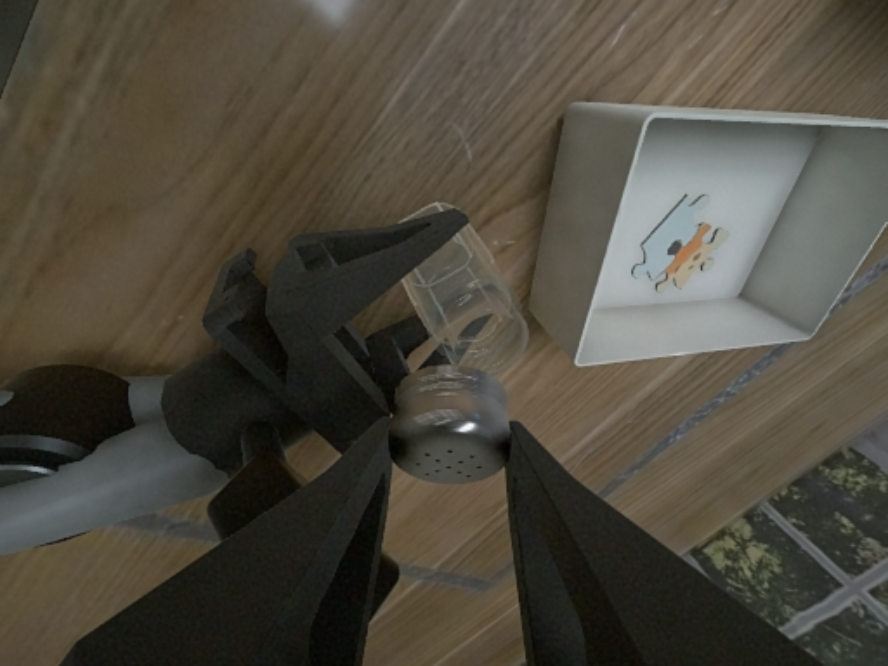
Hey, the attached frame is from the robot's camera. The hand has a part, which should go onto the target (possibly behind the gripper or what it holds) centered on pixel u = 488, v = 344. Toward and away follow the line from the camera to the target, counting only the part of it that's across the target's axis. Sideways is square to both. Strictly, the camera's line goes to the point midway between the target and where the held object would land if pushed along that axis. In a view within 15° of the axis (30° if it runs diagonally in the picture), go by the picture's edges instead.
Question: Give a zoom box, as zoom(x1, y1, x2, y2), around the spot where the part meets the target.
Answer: zoom(290, 220, 620, 550)
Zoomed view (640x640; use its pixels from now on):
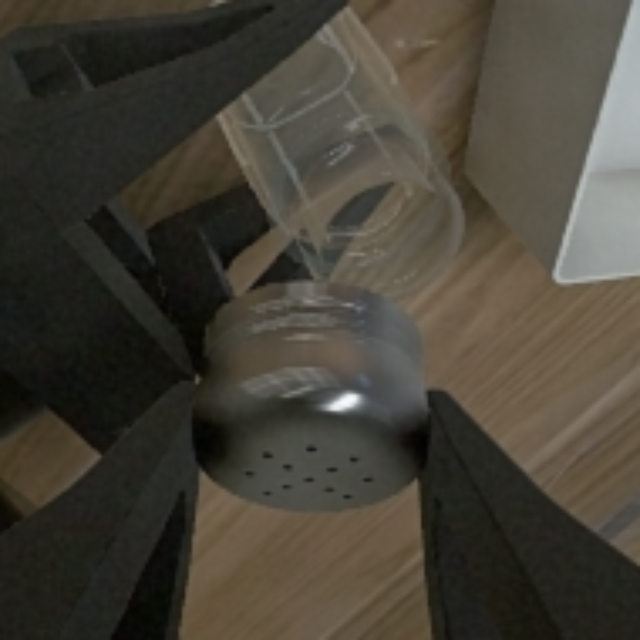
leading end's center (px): (313, 347)
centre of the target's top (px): (386, 241)
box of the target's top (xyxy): [307, 170, 464, 306]
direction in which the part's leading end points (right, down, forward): [0.04, -0.73, 0.69]
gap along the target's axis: 22.2 mm
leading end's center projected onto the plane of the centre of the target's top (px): (282, 263)
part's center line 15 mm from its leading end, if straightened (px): (340, 420)
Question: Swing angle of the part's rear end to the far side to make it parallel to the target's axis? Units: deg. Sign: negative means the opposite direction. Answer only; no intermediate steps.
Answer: -7
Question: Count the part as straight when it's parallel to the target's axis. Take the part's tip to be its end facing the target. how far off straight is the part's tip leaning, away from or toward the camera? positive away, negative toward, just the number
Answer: -7°
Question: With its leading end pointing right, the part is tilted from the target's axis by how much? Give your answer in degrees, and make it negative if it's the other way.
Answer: +19
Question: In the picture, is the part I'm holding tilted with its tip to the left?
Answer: No
